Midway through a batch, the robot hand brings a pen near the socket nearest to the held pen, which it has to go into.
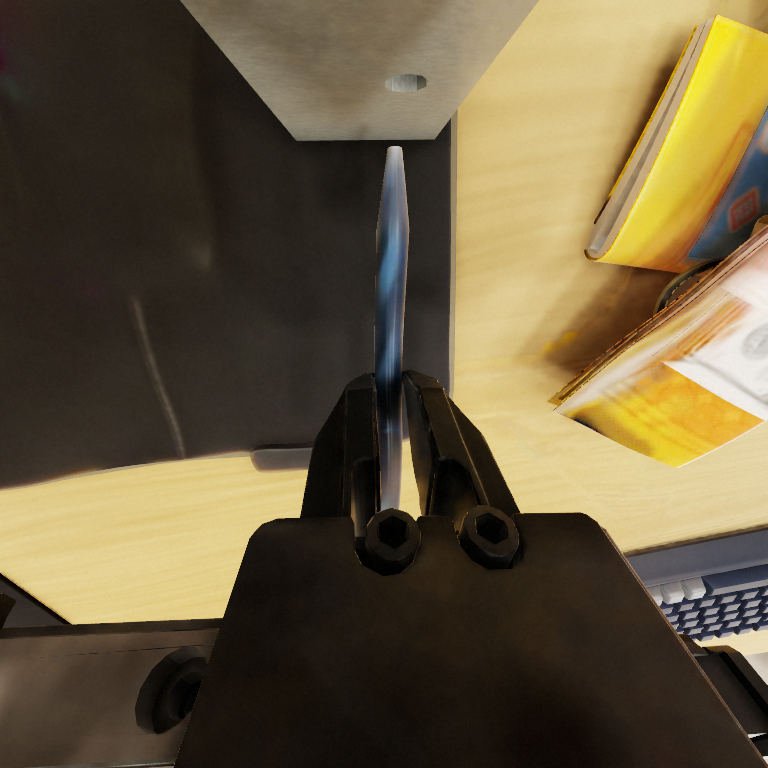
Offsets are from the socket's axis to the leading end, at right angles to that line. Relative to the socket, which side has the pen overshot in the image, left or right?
Left
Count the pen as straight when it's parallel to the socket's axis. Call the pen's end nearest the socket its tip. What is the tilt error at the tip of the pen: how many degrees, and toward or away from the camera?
6° away from the camera
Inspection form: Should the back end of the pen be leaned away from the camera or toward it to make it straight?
The back end should be leaned 6° away from the camera.
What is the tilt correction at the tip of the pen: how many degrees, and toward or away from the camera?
6° toward the camera
